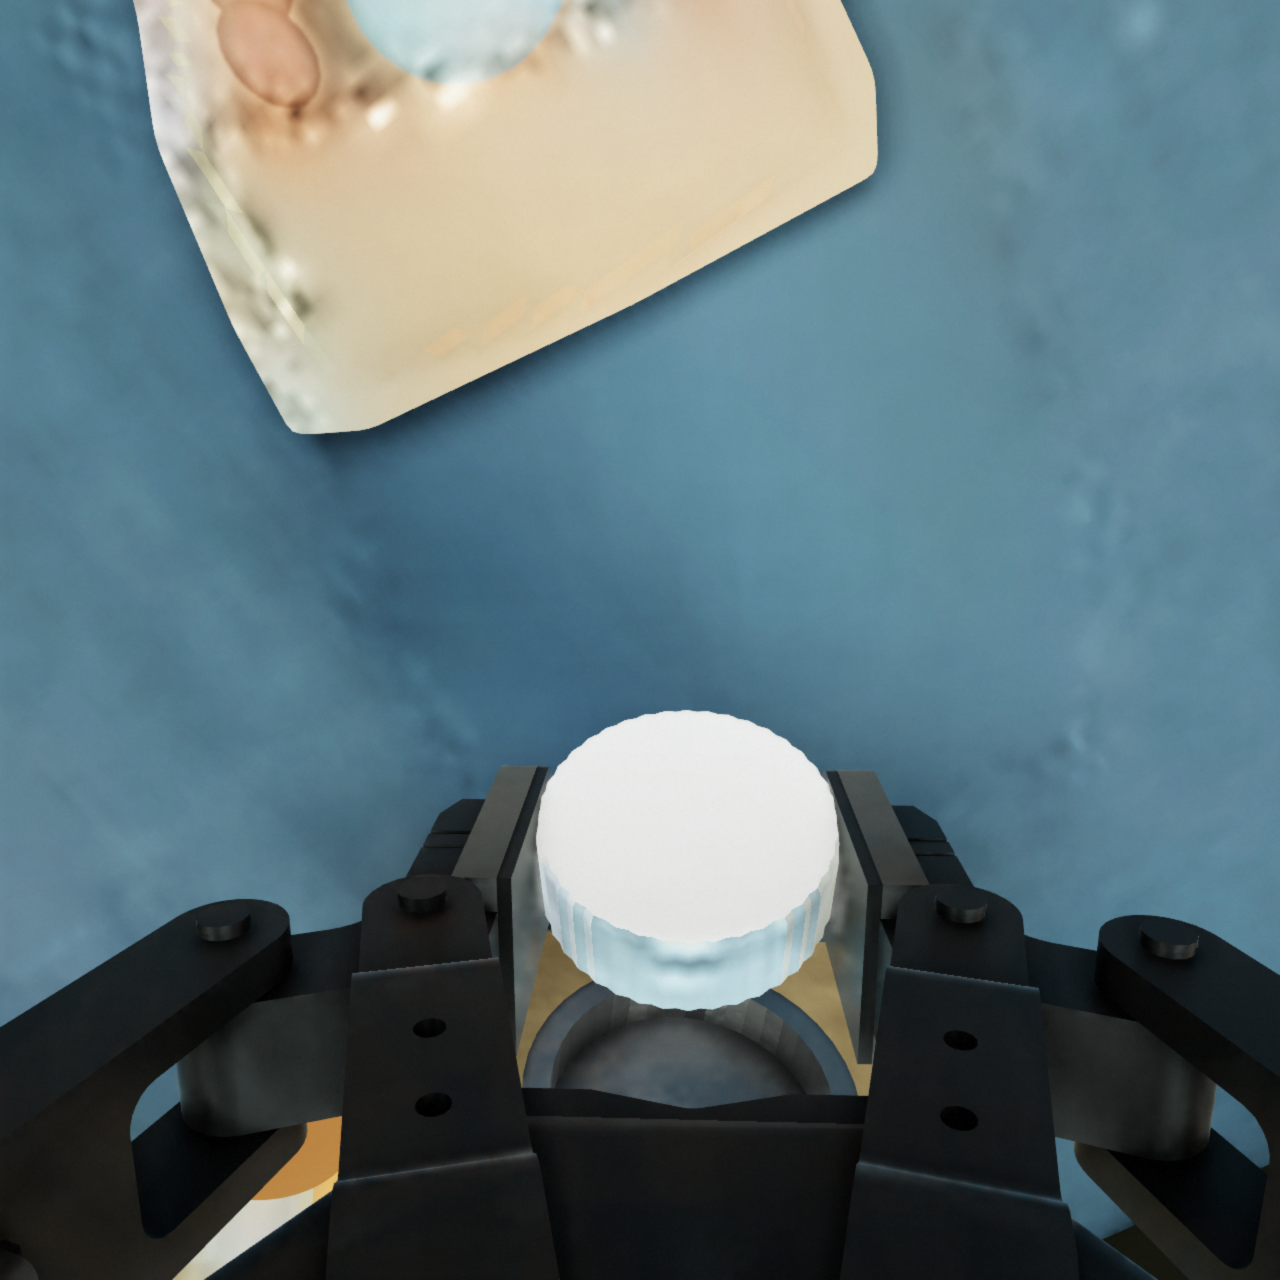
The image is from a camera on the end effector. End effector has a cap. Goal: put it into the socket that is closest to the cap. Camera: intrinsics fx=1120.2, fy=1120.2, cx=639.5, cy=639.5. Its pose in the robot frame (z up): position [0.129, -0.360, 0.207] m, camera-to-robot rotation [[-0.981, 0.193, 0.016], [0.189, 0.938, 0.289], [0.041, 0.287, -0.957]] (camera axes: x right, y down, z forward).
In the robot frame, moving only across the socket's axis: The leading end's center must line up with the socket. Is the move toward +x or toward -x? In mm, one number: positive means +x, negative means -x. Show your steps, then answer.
Move to the right ≈ 6.2 mm, along [-0.93, 0.32, 0.19]
Move further from the camera ≈ -2.5 mm, along [-0.25, -0.17, -0.95]
x: 6.2 × -0.93 + -2.5 × -0.25 = -5.1 mm
=> -5.1
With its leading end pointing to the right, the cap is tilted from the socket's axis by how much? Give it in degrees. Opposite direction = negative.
5
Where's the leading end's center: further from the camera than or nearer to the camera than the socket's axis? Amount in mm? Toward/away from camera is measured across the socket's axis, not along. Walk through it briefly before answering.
Leading end at (686, 881), socket at (692, 1091)
Gap along the axis ≈ 38.1 mm
Pushed straight in, it lands at (655, 1068)
Its miss has a component of 13.7 px further from the camera
Scale that way ≈ 5.5 px/mm
Offset = 13.7 / 5.5 = 2.5 mm
=> 2.5 mm further
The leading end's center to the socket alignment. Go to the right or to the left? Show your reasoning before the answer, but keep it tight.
Leading end at (686, 881), socket at (692, 1091)
Gap along the axis ≈ 38.1 mm
Pushed straight in, it lands at (655, 1068)
Its miss has a component of 40.9 px to the left
Scale that way ≈ 6.65 px/mm
Offset = 40.9 / 6.65 = 6.2 mm
=> Right
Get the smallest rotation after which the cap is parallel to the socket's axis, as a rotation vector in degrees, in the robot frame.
[10, -5, -7]
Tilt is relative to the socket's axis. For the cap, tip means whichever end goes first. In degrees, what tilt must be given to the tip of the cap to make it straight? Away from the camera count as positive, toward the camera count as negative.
-12°
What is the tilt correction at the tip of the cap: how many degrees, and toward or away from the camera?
12° toward the camera
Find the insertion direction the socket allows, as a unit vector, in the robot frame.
[0.28, 0.93, -0.24]
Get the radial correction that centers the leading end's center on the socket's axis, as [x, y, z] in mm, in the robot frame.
[-5.1, 2.4, 3.5]
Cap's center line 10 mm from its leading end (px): (687, 833)
